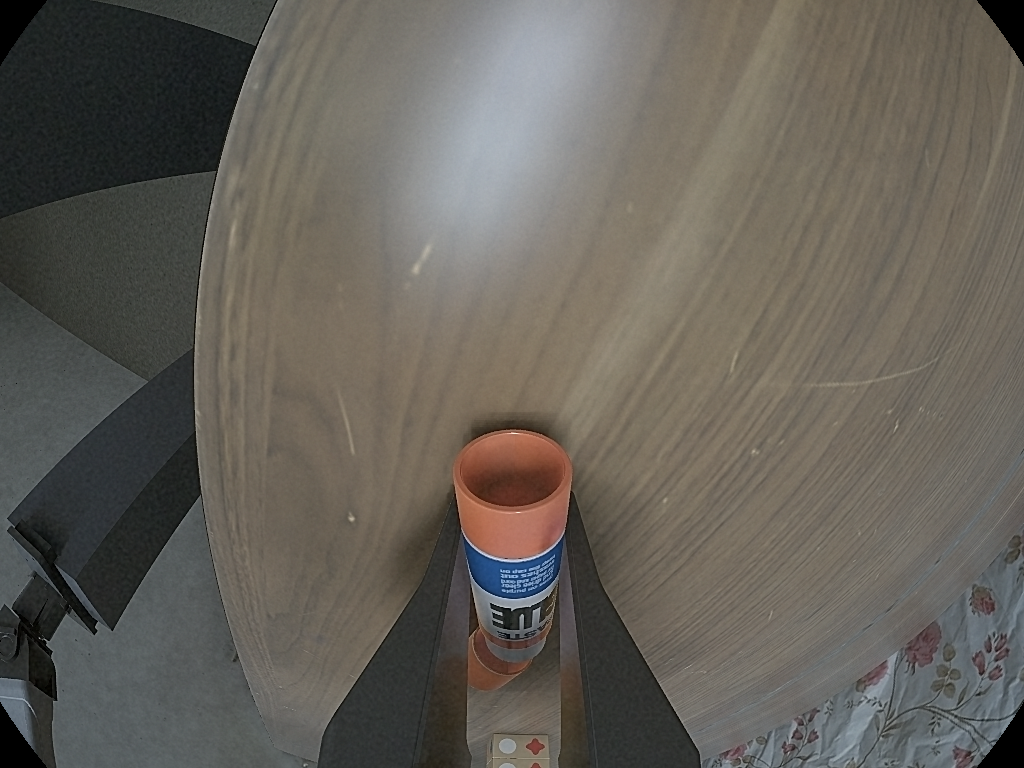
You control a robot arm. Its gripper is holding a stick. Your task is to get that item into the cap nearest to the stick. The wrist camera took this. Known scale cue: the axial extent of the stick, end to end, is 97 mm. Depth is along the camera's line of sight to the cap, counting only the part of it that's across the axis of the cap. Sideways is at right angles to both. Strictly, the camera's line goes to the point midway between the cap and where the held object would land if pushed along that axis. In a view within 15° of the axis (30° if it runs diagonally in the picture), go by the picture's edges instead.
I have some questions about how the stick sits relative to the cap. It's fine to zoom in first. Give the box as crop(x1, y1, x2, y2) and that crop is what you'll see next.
crop(410, 430, 720, 740)
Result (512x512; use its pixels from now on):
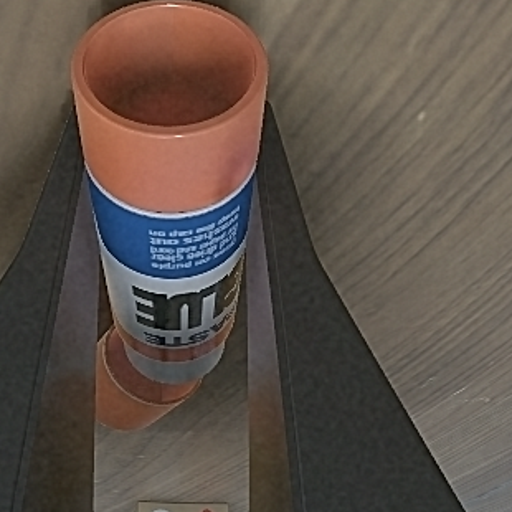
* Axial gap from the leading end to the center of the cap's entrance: 11.7 mm
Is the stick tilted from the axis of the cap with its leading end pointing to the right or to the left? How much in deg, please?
Right, 16°
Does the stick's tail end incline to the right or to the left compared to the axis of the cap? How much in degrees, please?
Left, 16°
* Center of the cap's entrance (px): [155, 356]
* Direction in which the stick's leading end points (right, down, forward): [0.01, 0.84, 0.54]
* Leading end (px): [174, 339]
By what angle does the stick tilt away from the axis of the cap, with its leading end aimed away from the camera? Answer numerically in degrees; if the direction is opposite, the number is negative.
19
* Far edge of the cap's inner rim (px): [184, 329]
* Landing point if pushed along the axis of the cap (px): [155, 357]
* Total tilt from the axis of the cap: 25°
